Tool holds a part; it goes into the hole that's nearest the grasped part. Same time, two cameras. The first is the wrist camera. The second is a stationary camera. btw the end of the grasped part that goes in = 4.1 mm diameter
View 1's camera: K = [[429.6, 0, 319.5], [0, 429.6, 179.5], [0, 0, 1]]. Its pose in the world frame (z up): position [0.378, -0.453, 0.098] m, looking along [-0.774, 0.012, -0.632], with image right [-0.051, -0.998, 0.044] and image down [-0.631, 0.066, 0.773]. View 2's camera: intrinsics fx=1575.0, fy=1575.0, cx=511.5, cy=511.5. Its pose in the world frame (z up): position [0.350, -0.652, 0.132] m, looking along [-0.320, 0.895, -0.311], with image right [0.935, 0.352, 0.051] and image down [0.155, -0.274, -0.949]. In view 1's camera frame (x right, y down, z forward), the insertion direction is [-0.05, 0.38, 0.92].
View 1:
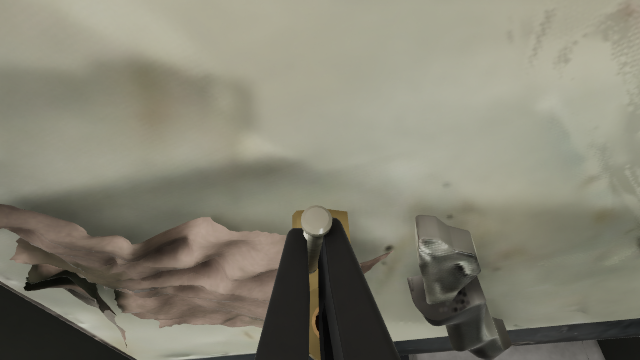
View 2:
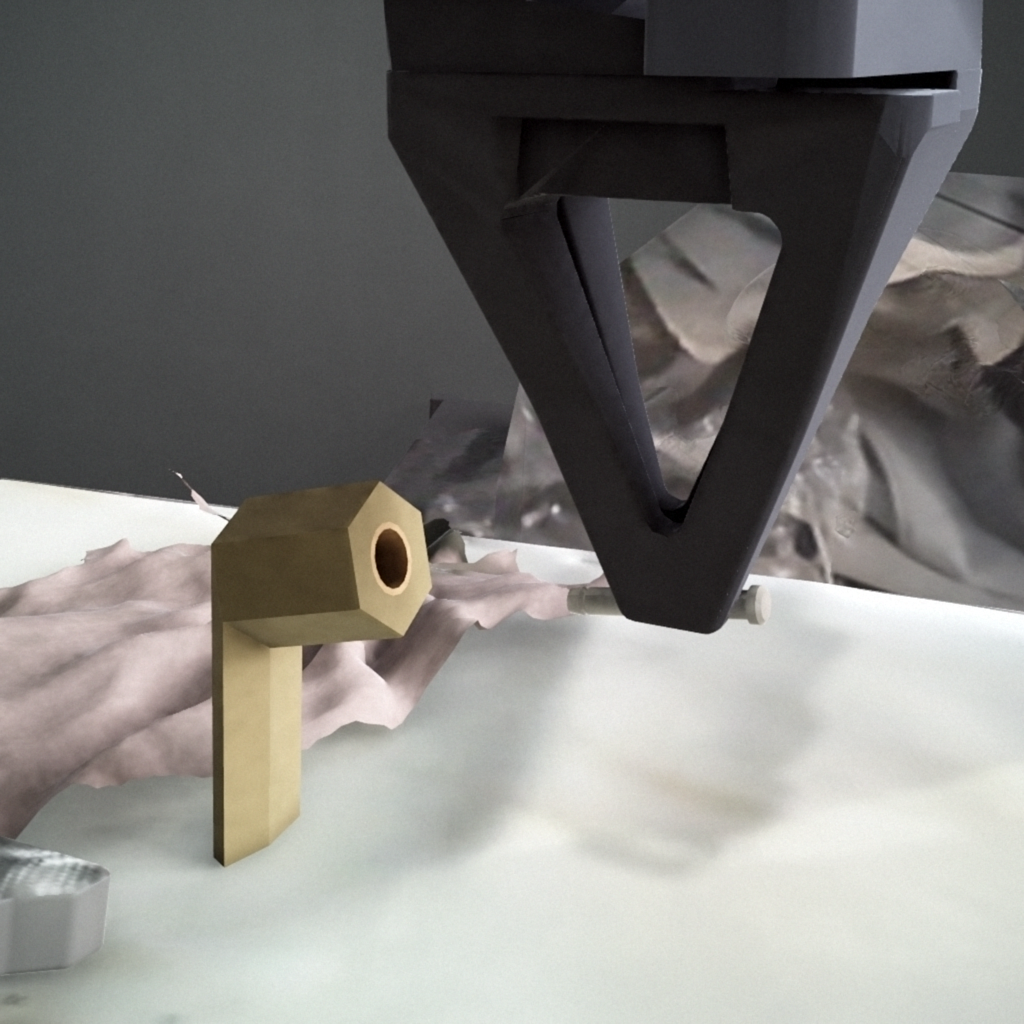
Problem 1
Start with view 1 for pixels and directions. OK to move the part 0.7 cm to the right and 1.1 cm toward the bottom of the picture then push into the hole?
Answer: Not yet. Tilt the part's tail end 6° toward the bottom of the picture, pivoting on its leading end. Then make that move, and guide it straight in.
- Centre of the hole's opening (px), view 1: [331, 321]
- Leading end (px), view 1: [309, 267]
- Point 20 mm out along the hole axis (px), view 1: [337, 315]
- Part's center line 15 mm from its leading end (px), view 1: [312, 245]
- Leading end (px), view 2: [572, 600]
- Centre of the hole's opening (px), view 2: [391, 558]
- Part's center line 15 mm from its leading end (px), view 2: [667, 602]
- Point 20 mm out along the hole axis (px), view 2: [509, 545]
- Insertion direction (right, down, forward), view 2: [-0.87, 0.11, 0.47]
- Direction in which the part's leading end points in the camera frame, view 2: [-0.88, 0.01, 0.47]
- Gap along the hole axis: 2.4 cm
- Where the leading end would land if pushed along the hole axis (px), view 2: [429, 613]
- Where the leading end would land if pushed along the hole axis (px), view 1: [306, 283]
